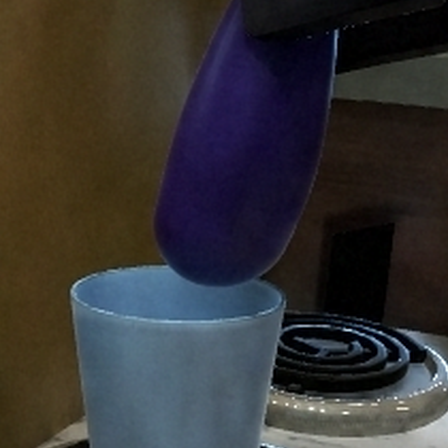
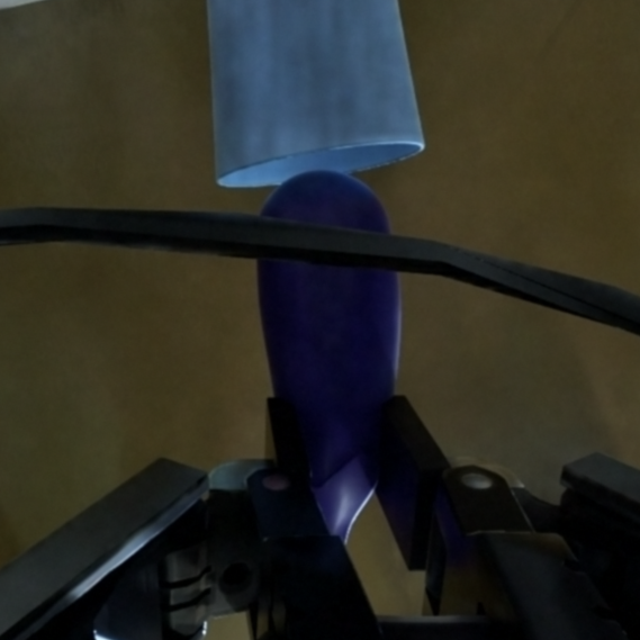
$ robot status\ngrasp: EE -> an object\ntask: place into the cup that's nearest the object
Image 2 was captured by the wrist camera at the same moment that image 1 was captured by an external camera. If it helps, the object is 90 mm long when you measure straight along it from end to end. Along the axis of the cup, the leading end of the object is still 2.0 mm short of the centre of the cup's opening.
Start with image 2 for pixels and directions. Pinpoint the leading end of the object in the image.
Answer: (315, 173)

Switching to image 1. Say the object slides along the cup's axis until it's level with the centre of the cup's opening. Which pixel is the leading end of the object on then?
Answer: (203, 292)

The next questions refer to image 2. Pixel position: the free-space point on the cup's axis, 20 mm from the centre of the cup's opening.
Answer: (327, 251)

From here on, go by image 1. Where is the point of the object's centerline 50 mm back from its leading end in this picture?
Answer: (266, 61)

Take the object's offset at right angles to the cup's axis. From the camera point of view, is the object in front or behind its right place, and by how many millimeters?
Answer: In front, 1.8 mm

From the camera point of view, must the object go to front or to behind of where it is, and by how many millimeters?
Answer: To behind, 1.8 mm

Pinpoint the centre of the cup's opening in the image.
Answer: (178, 289)

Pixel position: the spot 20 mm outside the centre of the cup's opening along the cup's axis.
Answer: (182, 200)

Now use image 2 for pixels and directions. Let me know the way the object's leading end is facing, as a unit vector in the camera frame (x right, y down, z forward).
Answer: [-0.07, -1.00, 0.06]

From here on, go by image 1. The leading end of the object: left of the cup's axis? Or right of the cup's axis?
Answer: right

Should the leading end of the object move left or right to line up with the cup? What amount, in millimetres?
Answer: left, 5.5 mm

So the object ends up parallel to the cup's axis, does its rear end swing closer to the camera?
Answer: no

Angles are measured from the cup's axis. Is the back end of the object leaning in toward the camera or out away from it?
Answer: toward

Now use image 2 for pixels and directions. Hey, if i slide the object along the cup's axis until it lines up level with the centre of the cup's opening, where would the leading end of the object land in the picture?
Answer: (314, 163)

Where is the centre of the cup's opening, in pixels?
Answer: (317, 166)

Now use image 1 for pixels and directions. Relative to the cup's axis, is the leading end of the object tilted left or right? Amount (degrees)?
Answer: left, 11.4°

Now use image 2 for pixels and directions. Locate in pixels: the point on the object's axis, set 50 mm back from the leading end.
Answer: (333, 389)

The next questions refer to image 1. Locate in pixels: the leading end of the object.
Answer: (203, 283)

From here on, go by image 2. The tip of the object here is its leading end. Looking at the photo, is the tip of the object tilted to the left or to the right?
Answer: To the right.
